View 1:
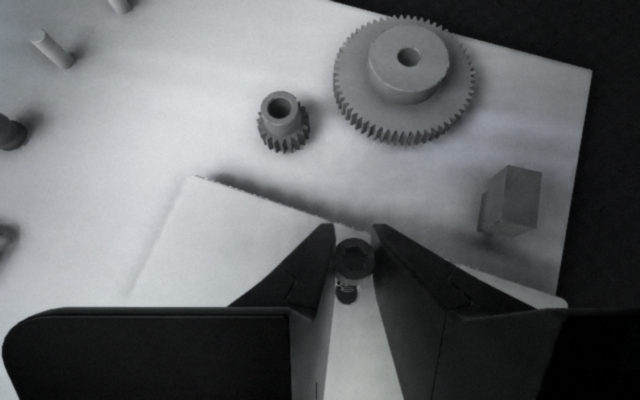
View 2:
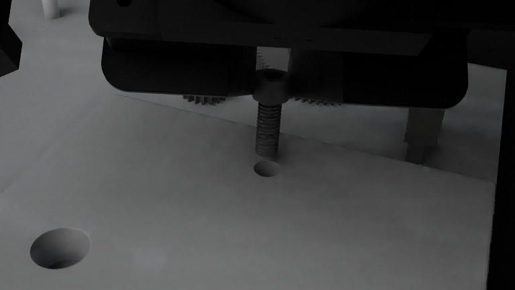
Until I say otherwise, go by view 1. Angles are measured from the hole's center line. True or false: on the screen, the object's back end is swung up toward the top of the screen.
True
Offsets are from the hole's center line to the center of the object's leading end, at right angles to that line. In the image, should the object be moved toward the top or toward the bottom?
Bottom
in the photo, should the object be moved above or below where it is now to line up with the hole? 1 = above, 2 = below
2
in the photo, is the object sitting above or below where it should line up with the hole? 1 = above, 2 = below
1
